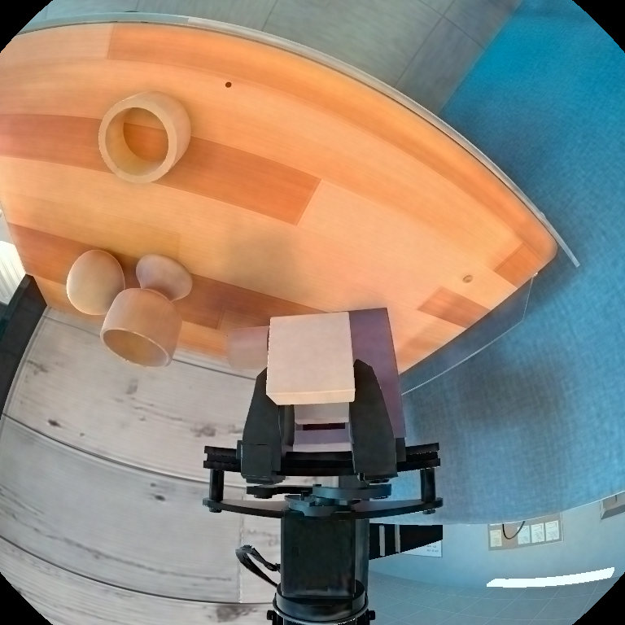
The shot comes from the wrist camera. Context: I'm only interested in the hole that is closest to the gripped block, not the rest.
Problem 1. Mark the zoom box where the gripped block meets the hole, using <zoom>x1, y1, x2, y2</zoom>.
<zoom>240, 250, 450, 460</zoom>
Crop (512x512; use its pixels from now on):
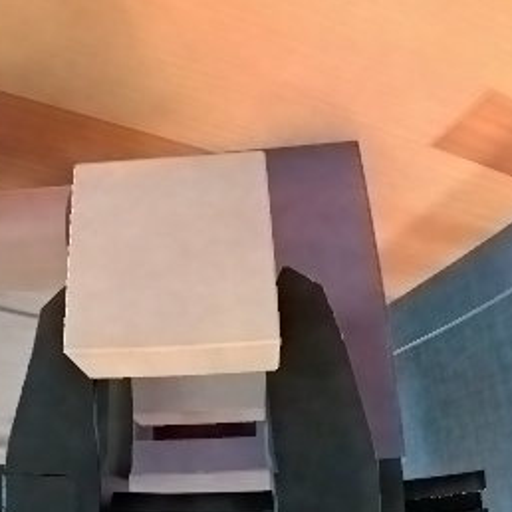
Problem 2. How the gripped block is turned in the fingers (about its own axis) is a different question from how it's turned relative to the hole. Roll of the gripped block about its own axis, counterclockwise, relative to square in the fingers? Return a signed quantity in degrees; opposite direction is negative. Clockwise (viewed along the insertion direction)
1
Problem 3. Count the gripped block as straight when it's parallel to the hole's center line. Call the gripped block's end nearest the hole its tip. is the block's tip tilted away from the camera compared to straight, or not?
yes
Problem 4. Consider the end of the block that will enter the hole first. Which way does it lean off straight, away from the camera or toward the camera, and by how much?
Away from the camera, 6°
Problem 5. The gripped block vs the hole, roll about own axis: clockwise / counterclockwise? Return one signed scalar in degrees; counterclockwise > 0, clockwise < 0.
0
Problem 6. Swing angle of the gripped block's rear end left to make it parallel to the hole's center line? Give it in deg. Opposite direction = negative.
0
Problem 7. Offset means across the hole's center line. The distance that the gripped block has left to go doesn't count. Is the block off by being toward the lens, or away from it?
Toward the lens, 2.9 mm.
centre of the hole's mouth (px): (194, 380)
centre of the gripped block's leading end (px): (205, 358)
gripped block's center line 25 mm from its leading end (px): (193, 325)
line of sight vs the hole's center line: 20 deg
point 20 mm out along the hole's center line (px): (182, 352)
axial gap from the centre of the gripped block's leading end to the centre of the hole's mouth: 19.0 mm
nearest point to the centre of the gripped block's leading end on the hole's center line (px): (183, 353)
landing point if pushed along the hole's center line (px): (214, 384)
